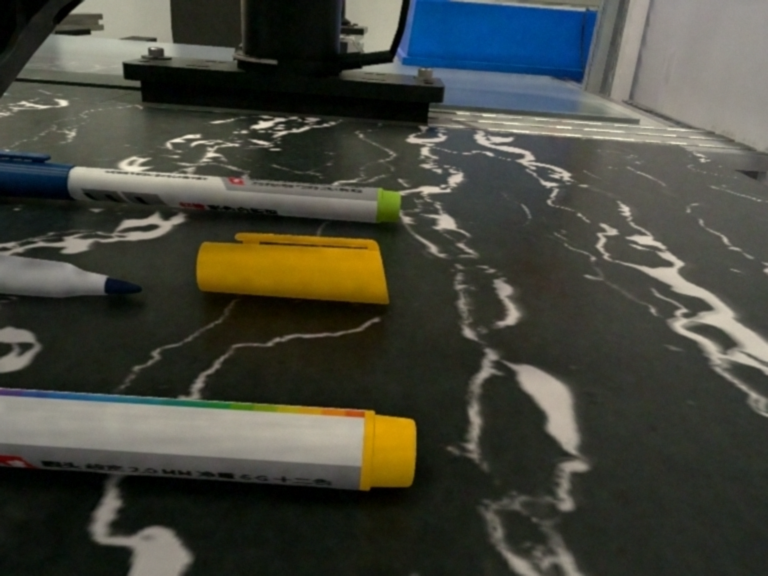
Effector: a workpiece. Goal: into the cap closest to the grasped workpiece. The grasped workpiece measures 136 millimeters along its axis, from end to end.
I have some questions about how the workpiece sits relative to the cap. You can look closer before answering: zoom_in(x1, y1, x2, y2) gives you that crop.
zoom_in(0, 120, 270, 390)
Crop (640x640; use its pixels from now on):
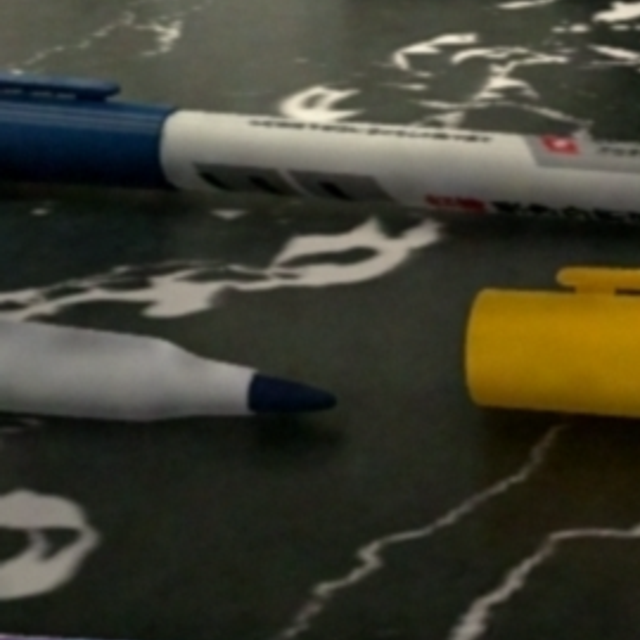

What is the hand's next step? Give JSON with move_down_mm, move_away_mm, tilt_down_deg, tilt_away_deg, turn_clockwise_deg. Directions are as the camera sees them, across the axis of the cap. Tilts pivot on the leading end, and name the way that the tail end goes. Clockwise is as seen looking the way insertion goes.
{"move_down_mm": -5.9, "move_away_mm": 2.3, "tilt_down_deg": 3, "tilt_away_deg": 1, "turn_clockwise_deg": 0}

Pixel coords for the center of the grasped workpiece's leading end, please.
(337, 401)

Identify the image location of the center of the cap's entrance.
(481, 347)

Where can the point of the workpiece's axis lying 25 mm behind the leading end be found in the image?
(61, 371)

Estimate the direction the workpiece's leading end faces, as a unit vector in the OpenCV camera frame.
[0.99, 0.11, 0.05]

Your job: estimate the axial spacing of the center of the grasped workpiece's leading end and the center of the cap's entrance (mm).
12.3 mm

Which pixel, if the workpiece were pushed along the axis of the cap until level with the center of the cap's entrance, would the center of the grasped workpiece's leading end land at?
(471, 409)
